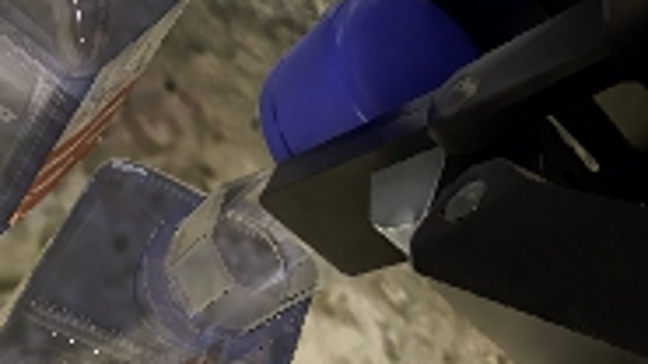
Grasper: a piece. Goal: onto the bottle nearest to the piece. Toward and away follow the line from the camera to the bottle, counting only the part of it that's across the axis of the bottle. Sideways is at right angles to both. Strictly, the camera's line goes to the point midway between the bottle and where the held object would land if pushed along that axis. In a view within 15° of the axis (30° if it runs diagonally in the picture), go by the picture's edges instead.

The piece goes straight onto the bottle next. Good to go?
Not yet. Shift the piece 7 mm down in the image and 12 mm towards the camera. Then push it straight on.
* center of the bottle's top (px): (275, 236)
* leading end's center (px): (345, 129)
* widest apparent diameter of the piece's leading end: 187 px
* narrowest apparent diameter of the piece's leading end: 141 px
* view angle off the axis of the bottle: 32°
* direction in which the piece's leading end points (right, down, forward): [-0.61, 0.39, 0.69]
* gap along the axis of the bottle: 19 mm
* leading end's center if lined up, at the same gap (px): (327, 196)
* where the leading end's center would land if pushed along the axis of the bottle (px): (295, 172)
